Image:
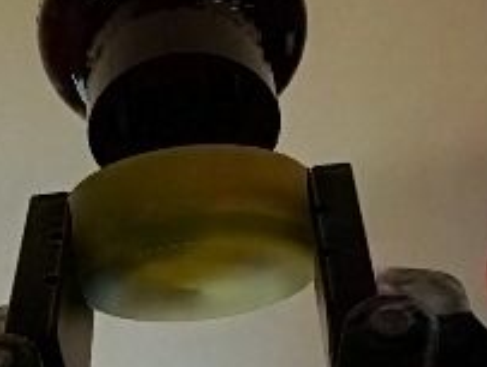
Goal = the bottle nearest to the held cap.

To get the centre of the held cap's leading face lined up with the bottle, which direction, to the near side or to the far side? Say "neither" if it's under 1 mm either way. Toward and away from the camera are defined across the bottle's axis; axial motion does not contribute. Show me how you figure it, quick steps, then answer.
Leading end at (190, 200), bottle at (184, 131)
Gap along the axis ≈ 14.9 mm
Pushed straight on, it lands at (183, 140)
Its miss has a component of 8.2 px to the far side
Scale that way ≈ 4.5 px/mm
Offset = 8.2 / 4.5 = 1.8 mm
Answer: near side
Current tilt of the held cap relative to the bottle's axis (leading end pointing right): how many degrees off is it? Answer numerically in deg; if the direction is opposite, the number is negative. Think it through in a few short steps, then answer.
Leading end at (190, 200)
10 mm back along its center line: (196, 258)
If it were straight, that would be at (194, 245)
The difference has a component of 0.1 px right
At about 6.39 px/mm, that's 0.1 / 6.39 = 0.0 mm
Its rear end leans asin(0.0 / 10) = 0° that way
Answer: 0
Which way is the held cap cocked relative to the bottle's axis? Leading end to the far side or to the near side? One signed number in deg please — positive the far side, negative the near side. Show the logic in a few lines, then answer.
If it were straight, the held cap would be seen about 44° from end-on
It's seen about 66° from end-on
Its rear end leans 66 - 44 = 22° to the far side, so its leading end points to the near side
Answer: -22
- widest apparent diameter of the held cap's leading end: 249 px
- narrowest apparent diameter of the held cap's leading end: 100 px
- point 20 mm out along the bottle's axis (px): (193, 214)
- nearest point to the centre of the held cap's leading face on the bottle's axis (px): (191, 192)
